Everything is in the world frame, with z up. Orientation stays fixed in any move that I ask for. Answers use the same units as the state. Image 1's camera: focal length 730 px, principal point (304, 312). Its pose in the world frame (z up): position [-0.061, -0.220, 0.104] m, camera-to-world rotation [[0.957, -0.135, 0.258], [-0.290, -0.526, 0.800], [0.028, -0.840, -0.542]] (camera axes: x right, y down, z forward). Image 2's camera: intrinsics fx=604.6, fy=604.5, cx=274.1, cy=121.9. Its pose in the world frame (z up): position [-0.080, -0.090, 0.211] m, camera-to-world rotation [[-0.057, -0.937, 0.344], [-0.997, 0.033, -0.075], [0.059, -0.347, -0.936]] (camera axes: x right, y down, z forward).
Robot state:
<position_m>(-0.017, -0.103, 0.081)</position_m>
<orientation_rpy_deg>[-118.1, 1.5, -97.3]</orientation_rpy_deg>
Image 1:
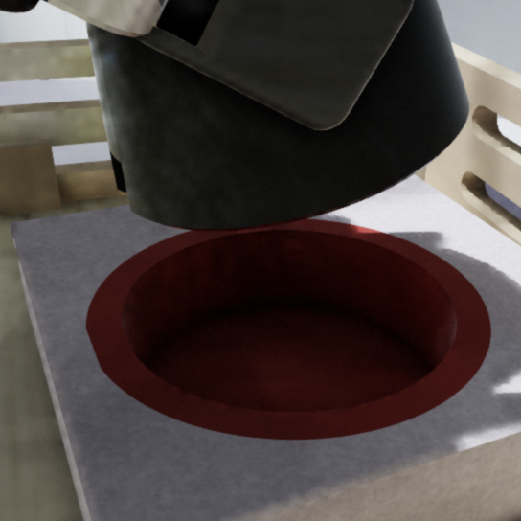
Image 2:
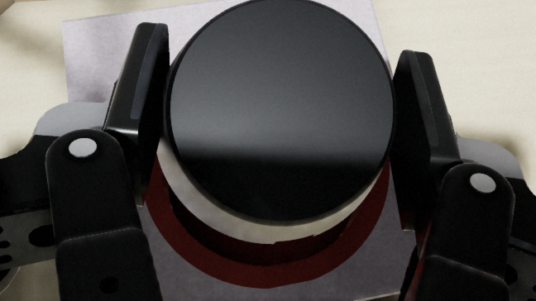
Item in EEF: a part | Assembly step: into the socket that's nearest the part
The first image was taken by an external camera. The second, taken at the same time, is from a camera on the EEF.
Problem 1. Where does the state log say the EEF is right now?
(-0.017, -0.103, 0.081)
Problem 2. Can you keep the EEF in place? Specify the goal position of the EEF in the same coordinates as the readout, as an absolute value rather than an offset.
(-0.017, -0.103, 0.081)
